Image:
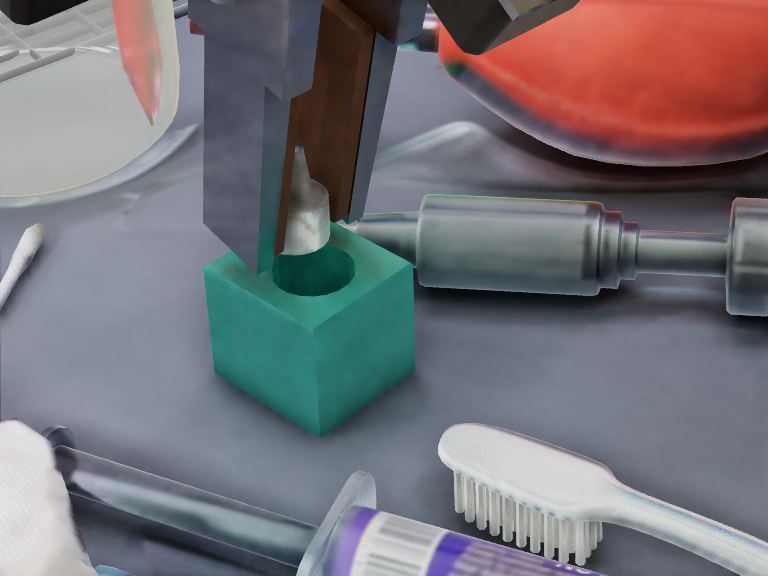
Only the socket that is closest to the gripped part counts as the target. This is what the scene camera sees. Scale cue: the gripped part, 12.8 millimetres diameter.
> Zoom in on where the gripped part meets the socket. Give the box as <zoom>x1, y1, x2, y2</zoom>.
<zoom>160, 100, 380, 320</zoom>
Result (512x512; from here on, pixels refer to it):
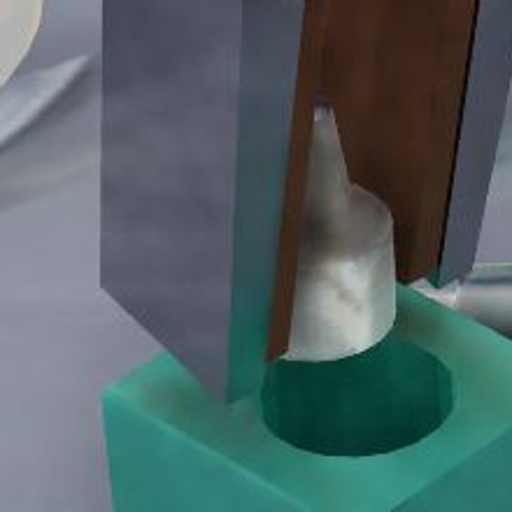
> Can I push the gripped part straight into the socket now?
No. Move the gripped part 3 mm to the right and 3 mm toward the viewer. Then push it straight in.
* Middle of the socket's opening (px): (356, 395)
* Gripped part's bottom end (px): (315, 314)
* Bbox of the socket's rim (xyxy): [256, 336, 455, 457]
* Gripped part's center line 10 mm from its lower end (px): (310, 211)
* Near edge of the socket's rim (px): (360, 457)
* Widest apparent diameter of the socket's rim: 199 px
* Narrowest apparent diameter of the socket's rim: 120 px
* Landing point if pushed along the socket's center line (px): (319, 372)
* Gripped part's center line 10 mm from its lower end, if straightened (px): (308, 212)
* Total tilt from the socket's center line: 1°
